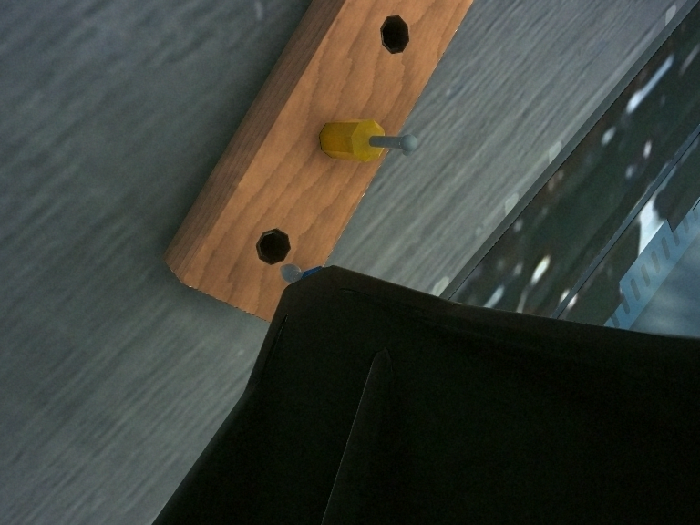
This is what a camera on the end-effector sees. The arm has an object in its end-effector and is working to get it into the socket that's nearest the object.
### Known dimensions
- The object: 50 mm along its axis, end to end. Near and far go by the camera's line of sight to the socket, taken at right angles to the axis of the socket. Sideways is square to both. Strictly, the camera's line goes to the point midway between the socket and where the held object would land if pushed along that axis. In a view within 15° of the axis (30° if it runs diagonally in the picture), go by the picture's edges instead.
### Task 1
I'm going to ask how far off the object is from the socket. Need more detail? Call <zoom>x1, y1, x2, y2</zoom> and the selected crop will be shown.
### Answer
<zoom>230, 200, 330, 300</zoom>
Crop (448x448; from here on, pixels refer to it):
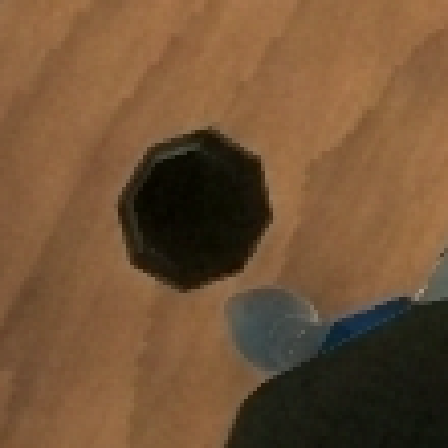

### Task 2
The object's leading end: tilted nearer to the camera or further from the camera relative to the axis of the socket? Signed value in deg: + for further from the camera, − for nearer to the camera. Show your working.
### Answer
If it were straight, the object would be seen about 28° from end-on
It's seen about 28° from end-on
Its tail end leans 28 - 28 = 0°
Final answer: 0

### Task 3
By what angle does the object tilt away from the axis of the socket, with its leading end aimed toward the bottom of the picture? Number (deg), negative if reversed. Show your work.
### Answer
Leading end at (236, 307)
10 mm back along its center line: (318, 355)
If it were straight, that would be at (315, 356)
The difference has a component of 2.7 px toward the top of the picture
At about 19.81 px/mm, that's 2.7 / 19.81 = 0.1 mm
Its tail end leans asin(0.1 / 10) = 1° that way, so its leading end points toward the bottom of the picture
Final answer: 1

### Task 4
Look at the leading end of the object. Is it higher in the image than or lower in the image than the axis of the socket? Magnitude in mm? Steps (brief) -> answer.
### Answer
Leading end at (236, 307), socket at (195, 211)
Gap along the axis ≈ 7.4 mm
Pushed straight in, it lands at (185, 275)
Its miss has a component of 61.1 px toward the bottom of the picture
Scale that way ≈ 17.52 px/mm
Offset = 61.1 / 17.52 = 3.5 mm
Final answer: 3.5 mm lower
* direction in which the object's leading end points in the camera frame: [-0.53, -0.23, 0.82]
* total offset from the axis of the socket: 3.8 mm
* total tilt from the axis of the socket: 1 degree
